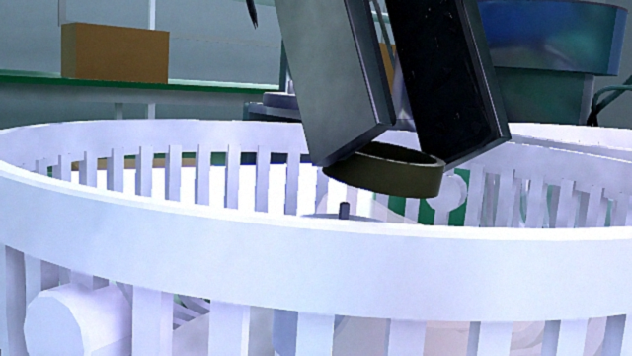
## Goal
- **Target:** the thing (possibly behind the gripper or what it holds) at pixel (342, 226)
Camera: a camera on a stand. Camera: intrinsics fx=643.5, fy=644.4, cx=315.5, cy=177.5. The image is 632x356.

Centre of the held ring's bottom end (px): (380, 181)
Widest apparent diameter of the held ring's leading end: 119 px
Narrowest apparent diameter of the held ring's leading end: 22 px
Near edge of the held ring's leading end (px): (380, 193)
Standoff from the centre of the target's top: 10.9 mm
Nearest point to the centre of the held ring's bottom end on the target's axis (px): (346, 180)
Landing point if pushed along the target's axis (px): (376, 225)
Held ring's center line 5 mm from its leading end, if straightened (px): (381, 160)
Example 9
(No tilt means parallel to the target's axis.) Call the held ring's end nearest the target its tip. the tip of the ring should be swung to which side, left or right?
right
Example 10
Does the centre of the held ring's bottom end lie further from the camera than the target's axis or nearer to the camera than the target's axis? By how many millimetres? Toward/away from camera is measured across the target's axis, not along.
Further, 4.1 mm
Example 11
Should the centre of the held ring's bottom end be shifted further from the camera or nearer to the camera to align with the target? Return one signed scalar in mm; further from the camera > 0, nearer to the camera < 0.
-4.1
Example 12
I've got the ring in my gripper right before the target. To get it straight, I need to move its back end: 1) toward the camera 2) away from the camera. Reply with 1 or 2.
2
